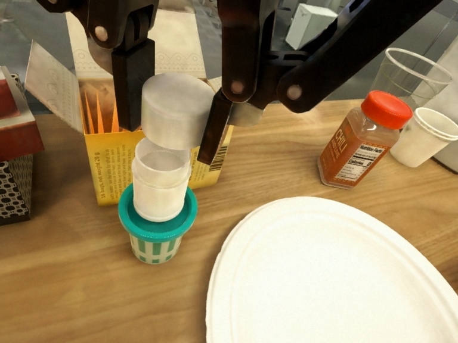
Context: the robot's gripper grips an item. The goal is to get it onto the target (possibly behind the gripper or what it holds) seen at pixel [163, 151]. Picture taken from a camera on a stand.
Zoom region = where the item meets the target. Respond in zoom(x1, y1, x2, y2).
zoom(80, 50, 240, 210)
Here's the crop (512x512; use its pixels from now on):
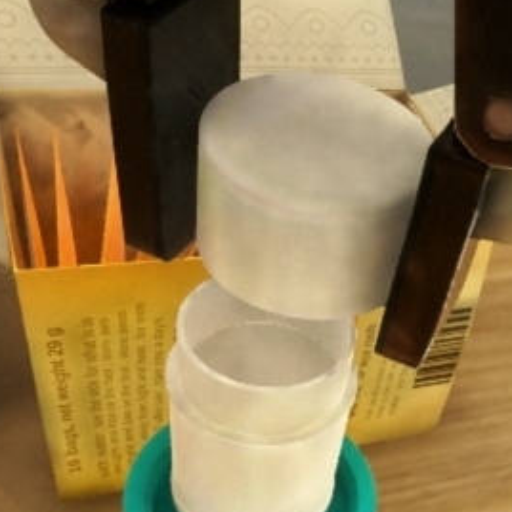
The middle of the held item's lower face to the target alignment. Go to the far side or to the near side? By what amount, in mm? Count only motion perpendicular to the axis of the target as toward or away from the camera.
1.7 mm to the far side
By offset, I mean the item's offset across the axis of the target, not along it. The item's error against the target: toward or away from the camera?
Toward
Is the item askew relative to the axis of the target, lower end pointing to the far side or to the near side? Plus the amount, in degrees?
0.9° to the far side
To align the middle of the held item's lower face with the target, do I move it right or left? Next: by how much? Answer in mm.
5.0 mm left
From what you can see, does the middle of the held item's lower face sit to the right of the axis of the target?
yes
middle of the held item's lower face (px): (309, 244)
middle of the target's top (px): (268, 324)
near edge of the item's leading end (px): (303, 320)
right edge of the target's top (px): (357, 333)
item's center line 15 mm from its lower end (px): (319, 162)
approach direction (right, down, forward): [-0.23, 0.66, 0.72]
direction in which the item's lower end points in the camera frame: [-0.24, 0.65, 0.72]
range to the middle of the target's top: 14.7 cm
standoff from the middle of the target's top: 19.6 mm
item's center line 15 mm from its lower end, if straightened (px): (318, 161)
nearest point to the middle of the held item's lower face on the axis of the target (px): (276, 233)
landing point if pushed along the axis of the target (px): (298, 334)
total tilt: 1.0°
